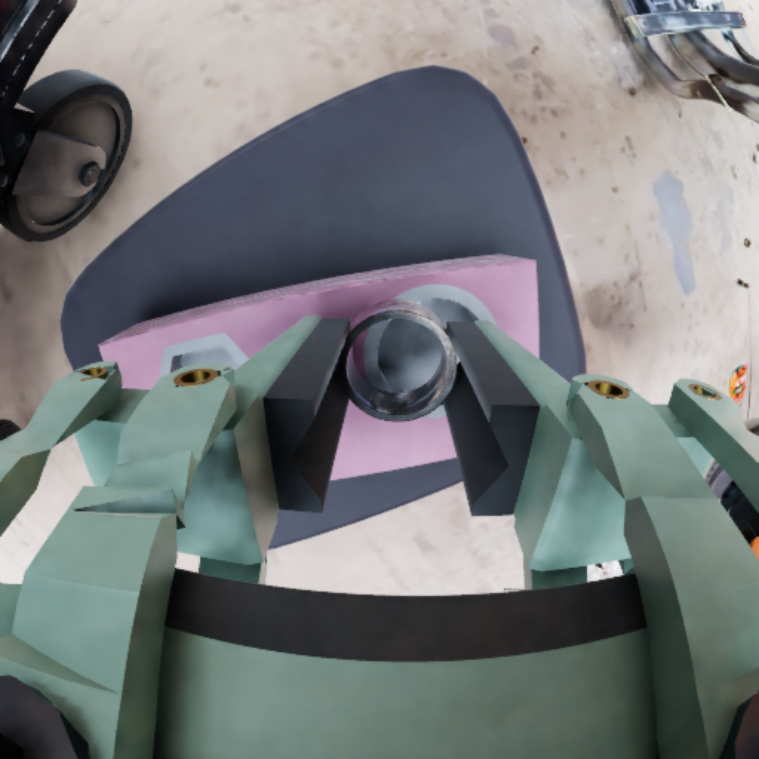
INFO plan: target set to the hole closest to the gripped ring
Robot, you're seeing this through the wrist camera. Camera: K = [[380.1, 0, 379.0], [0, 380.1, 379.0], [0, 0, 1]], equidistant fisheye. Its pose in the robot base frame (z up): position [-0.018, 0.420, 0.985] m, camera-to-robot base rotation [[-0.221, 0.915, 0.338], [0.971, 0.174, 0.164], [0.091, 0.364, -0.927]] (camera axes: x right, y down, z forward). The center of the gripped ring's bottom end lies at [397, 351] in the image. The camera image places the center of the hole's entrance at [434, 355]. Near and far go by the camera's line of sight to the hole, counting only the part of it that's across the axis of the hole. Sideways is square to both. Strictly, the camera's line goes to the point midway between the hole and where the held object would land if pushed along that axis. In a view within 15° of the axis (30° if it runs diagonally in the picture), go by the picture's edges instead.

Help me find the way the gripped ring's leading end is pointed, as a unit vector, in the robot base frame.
[-0.04, 0.12, -0.99]

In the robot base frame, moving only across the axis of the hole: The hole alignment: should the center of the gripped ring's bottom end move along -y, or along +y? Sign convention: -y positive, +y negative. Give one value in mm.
-12

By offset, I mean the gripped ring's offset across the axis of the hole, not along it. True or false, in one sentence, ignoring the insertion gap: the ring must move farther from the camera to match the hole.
True, it must move farther from the camera.

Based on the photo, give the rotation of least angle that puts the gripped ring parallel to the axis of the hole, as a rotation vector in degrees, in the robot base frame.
[-7, -2, 0]

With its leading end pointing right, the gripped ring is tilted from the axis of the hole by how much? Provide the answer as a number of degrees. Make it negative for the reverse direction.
7

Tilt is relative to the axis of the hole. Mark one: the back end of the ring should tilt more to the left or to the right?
right

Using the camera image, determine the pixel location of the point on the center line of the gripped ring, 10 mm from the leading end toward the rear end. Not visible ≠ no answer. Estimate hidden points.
[397, 363]

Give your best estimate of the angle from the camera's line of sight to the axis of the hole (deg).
22°

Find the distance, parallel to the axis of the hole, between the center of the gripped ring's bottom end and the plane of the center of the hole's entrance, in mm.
4 mm

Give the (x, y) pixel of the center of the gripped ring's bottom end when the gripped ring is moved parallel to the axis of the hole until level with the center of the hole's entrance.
[395, 347]
